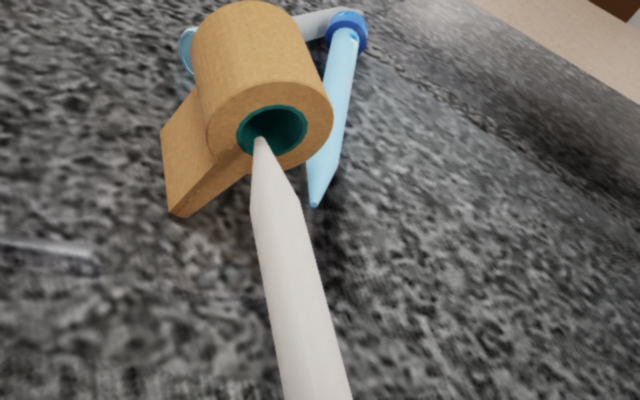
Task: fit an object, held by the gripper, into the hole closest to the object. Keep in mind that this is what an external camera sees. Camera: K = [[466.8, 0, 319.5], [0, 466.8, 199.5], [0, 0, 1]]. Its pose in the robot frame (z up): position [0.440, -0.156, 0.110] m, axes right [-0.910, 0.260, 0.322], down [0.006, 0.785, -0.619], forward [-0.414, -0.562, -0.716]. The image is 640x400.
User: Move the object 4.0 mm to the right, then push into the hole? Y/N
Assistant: No. Swing the object's tail end 2° to the right and 6° nearer to the camera, pivoting on its leading end. Then make that move, and slide it straight in.
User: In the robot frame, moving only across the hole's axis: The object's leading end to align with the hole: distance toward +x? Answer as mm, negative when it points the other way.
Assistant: -3.9
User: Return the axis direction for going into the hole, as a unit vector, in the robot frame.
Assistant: [0.01, -1.00, 0.00]
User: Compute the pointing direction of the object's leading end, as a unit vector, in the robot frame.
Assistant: [0.02, -0.99, 0.11]
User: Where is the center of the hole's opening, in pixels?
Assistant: (272, 132)
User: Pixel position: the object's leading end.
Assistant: (259, 139)
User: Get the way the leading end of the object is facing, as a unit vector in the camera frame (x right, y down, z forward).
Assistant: [-0.24, -0.85, 0.47]
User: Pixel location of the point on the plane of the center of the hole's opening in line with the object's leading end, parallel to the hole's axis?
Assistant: (258, 135)
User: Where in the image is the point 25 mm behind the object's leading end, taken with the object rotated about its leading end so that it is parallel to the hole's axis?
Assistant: (279, 211)
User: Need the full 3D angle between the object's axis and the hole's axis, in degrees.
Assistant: 7°
